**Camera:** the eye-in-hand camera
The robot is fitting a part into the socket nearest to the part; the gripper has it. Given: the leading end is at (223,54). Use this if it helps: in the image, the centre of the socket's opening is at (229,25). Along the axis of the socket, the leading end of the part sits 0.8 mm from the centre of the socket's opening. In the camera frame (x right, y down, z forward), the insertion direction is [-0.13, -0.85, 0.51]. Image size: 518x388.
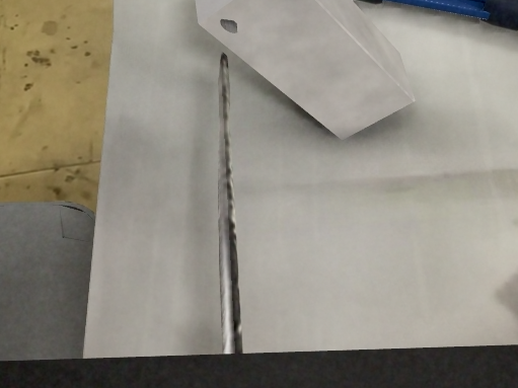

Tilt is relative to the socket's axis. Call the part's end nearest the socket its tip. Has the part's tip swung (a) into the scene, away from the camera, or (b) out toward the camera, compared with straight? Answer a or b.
a
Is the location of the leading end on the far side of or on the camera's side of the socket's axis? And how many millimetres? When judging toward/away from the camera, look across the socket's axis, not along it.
far side, 11.4 mm
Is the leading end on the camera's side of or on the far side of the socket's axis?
far side
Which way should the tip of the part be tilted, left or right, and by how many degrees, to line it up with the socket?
Left, 5 degrees
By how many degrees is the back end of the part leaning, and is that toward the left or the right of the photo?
5°, toward the left.
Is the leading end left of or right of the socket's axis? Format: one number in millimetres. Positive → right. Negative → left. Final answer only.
-3.3
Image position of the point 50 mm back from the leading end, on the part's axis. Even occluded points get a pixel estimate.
(225,175)
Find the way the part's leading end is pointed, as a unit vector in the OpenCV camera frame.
[-0.04, -0.84, 0.54]
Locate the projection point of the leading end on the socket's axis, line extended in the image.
(230,27)
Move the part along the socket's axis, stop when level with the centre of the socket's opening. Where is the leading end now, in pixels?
(223,52)
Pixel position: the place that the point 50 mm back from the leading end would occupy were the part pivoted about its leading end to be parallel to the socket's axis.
(242,177)
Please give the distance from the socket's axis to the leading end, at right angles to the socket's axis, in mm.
11.9 mm
